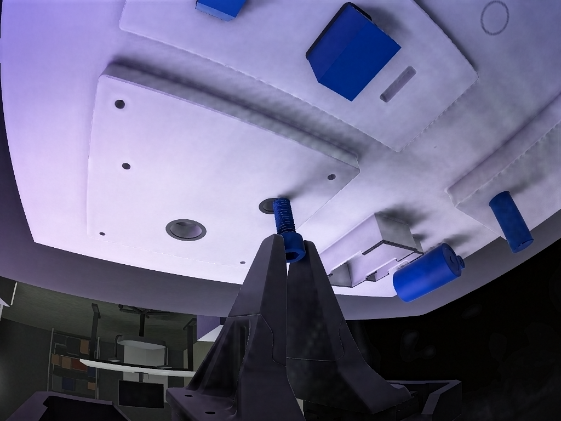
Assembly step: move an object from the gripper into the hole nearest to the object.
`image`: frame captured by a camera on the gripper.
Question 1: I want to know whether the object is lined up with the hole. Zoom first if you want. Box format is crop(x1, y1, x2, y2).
crop(240, 170, 340, 270)
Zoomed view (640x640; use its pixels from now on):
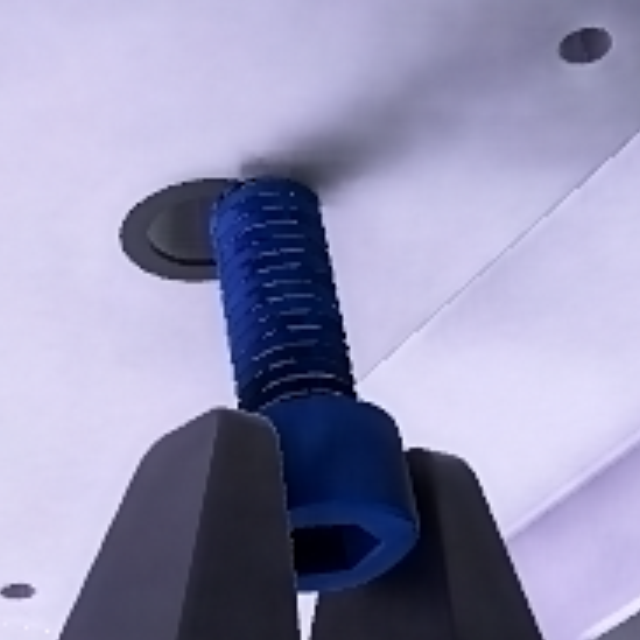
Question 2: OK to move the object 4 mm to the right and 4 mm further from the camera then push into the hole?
No. That move goes the wrong way. Move the object 4 mm to the left and 4 mm further from the camera. Then guide it straight in.
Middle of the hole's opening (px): (206, 232)
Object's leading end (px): (263, 208)
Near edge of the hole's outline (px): (201, 196)
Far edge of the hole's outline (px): (211, 266)
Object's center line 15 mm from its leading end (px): (293, 379)
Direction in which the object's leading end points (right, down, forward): [-0.13, -0.79, 0.60]
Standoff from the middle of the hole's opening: 2 mm
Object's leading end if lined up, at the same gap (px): (208, 249)
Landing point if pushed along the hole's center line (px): (261, 190)
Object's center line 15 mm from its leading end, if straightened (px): (287, 383)
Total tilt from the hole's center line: 2 deg
